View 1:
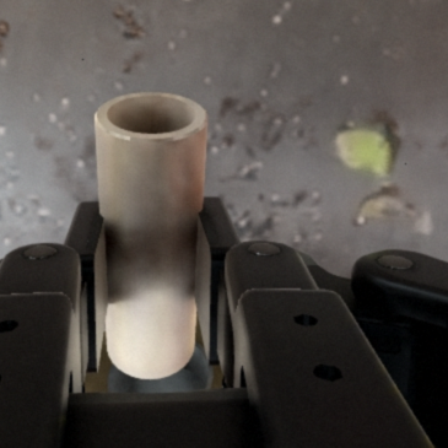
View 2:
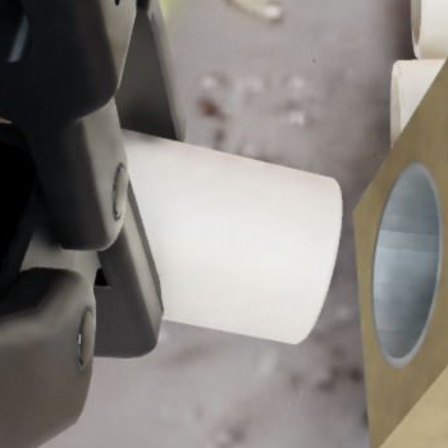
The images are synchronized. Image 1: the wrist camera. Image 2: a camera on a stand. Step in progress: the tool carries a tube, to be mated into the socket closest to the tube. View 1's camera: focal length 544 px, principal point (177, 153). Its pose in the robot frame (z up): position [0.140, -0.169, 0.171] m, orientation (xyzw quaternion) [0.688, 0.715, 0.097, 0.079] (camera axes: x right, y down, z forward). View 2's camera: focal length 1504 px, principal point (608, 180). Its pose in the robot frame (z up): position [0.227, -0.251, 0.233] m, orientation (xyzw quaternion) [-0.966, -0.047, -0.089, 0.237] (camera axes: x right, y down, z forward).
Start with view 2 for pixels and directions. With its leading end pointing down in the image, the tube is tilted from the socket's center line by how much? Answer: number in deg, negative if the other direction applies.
+7

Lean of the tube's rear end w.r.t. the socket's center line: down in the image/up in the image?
Up

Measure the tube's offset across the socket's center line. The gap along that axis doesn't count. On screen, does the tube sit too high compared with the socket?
No

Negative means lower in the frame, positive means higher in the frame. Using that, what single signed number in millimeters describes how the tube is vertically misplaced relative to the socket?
-0.8 mm

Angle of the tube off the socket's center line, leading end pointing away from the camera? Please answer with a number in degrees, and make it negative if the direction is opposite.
-4

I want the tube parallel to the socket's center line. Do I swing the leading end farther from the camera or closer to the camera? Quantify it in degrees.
Farther, 4 degrees
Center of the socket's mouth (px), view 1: (160, 374)
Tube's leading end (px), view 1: (150, 343)
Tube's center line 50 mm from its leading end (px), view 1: (151, 175)
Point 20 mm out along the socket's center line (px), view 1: (150, 321)
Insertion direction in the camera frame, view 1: [0.11, 0.86, 0.50]
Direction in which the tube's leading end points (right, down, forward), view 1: [-0.03, 0.87, 0.49]
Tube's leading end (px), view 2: (316, 261)
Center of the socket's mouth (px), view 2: (404, 263)
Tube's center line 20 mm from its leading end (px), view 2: (162, 228)
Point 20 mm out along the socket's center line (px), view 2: (257, 249)
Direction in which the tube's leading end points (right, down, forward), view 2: [0.90, 0.23, 0.38]
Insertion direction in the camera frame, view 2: [0.89, 0.11, 0.45]
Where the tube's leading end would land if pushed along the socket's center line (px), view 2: (405, 269)
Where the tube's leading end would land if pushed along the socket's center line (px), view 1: (156, 375)

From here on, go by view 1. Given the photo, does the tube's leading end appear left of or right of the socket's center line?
Left

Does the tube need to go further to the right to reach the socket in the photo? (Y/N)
Y
